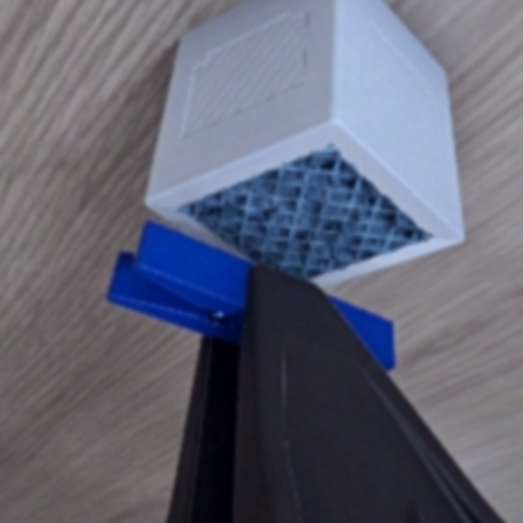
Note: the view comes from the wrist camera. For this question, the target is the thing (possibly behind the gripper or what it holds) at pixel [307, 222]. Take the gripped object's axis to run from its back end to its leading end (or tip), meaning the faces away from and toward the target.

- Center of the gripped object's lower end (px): [263, 285]
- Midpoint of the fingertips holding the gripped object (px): [267, 293]
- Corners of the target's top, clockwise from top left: [138, 202], [336, 117], [469, 242], [284, 302]
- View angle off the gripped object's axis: 58 deg
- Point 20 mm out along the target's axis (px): [301, 341]

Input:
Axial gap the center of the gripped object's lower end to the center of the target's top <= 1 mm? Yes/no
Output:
No
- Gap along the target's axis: 12 mm
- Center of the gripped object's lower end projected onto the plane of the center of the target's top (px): [269, 220]

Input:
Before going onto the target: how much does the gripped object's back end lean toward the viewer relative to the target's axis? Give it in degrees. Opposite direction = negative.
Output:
5

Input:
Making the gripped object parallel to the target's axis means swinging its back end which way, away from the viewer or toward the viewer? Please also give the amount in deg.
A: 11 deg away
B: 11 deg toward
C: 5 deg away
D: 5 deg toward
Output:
C

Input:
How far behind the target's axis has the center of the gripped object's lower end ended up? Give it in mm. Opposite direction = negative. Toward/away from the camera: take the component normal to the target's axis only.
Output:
0

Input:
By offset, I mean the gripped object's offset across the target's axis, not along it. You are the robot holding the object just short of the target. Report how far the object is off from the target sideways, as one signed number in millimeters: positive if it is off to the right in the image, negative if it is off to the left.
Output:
-6 mm

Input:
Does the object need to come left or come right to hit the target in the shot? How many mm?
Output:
Right, 6 mm
